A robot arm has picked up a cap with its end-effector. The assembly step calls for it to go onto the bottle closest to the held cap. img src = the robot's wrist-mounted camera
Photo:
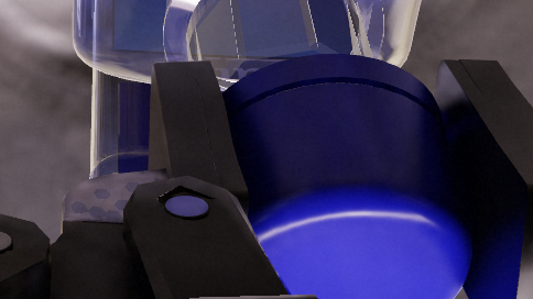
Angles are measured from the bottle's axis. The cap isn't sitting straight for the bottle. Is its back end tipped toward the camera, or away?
Away
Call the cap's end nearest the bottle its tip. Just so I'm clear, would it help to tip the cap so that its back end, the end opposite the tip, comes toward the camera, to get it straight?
Yes
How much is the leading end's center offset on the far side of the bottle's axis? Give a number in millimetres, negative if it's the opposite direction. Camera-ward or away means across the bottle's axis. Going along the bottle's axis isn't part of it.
0
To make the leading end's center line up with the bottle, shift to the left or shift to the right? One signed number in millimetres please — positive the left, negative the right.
3
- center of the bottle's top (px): (289, 122)
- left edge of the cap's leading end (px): (196, 161)
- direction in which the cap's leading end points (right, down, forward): [-0.01, -0.68, 0.73]
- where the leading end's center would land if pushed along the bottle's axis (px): (312, 117)
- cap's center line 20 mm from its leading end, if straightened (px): (339, 247)
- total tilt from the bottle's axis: 10.4°
